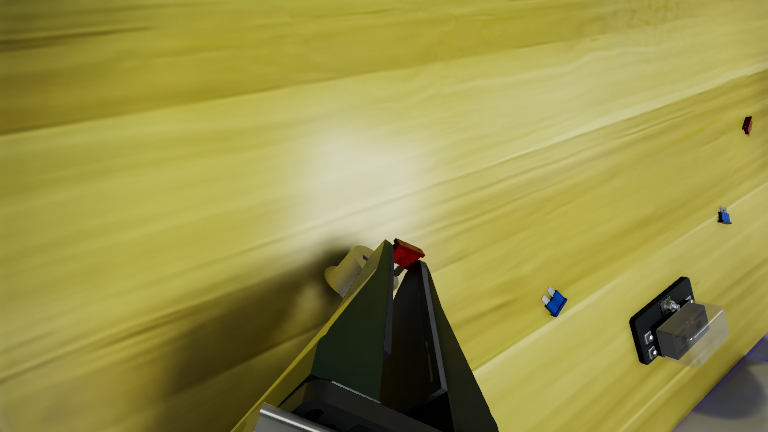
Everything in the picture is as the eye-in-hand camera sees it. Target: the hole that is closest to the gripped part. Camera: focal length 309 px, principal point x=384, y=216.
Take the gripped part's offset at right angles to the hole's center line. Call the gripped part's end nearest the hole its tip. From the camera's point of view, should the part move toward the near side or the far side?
Toward the far side.

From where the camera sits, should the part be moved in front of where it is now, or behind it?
behind

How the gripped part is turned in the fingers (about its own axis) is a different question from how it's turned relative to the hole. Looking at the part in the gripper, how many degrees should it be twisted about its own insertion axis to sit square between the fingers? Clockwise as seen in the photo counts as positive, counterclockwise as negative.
21°

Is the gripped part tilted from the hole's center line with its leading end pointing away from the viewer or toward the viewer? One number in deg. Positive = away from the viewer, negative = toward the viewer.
3

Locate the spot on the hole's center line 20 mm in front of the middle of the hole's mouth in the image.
x=399, y=240

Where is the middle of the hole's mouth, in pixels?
x=376, y=265

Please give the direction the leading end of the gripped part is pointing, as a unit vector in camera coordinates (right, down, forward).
[-0.60, 0.75, 0.29]

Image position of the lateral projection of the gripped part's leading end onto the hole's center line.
x=383, y=258

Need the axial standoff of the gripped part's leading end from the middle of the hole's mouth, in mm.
6.2 mm

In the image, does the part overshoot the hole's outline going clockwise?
No.

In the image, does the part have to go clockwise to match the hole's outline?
Yes.

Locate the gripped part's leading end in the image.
x=387, y=273

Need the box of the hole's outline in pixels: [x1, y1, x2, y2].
[362, 254, 390, 276]

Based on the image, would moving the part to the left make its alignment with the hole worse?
No

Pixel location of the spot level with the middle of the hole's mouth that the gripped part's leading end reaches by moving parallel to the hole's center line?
x=380, y=281

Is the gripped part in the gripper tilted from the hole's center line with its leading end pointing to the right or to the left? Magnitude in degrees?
Right, 1°

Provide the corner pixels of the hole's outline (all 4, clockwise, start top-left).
x=362, y=254, x=389, y=272, x=390, y=276, x=363, y=258

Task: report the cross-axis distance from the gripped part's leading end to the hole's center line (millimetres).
14.7 mm
